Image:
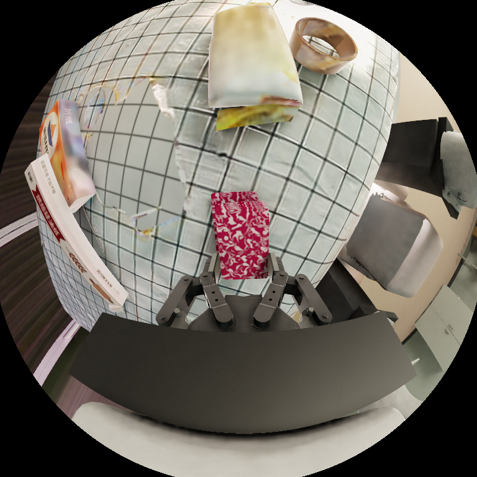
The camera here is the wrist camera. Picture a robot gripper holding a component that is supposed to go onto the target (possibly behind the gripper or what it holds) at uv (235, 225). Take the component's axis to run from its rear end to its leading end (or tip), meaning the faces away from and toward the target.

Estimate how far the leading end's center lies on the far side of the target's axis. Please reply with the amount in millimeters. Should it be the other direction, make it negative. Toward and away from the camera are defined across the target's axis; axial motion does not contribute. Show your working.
Leading end at (242, 239), target at (235, 225)
Gap along the axis ≈ 27.9 mm
Pushed straight on, it lands at (242, 230)
Its miss has a component of 4.9 px away from the camera
Scale that way ≈ 0.71 px/mm
Offset = 4.9 / 0.71 = 6.9 mm
Answer: 6.9
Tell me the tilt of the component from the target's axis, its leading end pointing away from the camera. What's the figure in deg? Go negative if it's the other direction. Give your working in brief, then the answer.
If it were straight, the component would be seen about 24° from end-on
It's seen about 17° from end-on
Its rear end leans 24 - 17 = 7° toward the camera, so its leading end points away from the camera
Answer: 7
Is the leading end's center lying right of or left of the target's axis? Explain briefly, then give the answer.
Leading end at (242, 239), target at (235, 225)
Gap along the axis ≈ 27.9 mm
Pushed straight on, it lands at (242, 230)
Its miss has a component of 7.9 px right
Scale that way ≈ 0.76 px/mm
Offset = 7.9 / 0.76 = 10.4 mm
Answer: right
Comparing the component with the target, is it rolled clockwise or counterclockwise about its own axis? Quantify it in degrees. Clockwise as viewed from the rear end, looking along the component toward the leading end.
counterclockwise, 1 deg
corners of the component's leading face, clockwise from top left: (214, 203), (265, 200), (267, 271), (221, 273)
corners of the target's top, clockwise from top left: (210, 193), (256, 190), (257, 254), (216, 255)
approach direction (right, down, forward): [0.04, -0.40, 0.92]
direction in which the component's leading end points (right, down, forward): [0.03, -0.28, 0.96]
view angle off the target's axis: 19 deg
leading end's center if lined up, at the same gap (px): (234, 233)
